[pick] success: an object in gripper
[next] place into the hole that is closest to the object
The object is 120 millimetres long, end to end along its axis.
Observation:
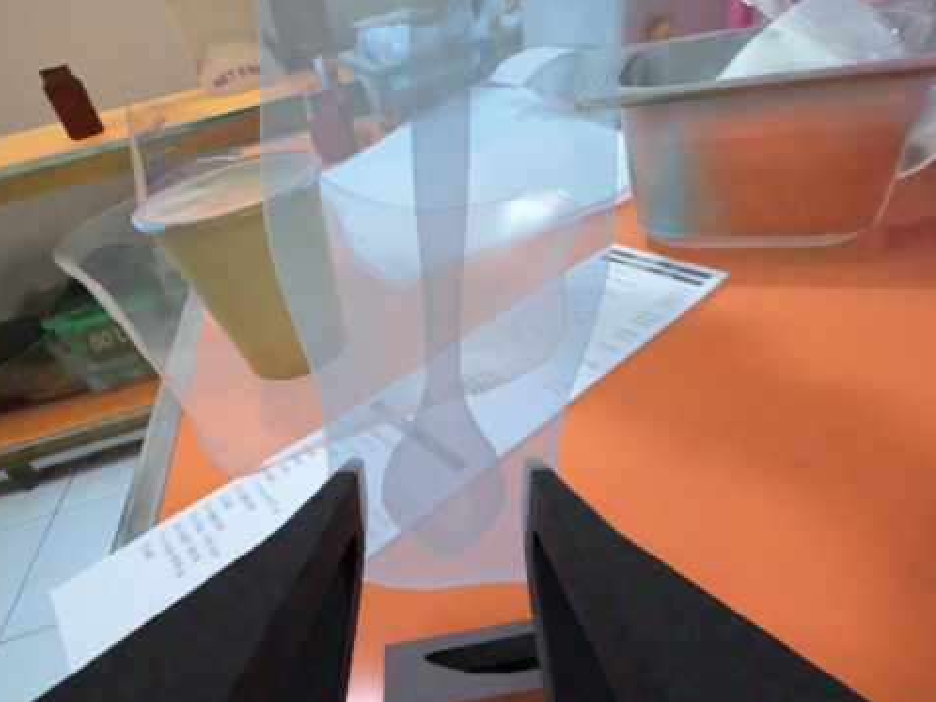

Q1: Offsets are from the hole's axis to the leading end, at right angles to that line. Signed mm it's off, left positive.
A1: 13.6 mm
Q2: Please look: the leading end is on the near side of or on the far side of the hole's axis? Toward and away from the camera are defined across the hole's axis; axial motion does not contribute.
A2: far side
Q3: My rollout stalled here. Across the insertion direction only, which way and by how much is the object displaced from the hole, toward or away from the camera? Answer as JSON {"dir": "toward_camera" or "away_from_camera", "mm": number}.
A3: {"dir": "away_from_camera", "mm": 4.6}
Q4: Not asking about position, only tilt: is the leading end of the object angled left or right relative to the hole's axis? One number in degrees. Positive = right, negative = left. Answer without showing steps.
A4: -10.5
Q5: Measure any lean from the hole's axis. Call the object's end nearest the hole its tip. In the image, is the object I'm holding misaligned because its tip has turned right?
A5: No
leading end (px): [445, 579]
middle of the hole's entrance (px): [524, 651]
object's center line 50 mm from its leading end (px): [443, 399]
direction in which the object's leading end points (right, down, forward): [0.00, 0.83, 0.56]
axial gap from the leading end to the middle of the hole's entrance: 30.1 mm
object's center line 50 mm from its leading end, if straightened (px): [390, 409]
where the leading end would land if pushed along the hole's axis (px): [467, 649]
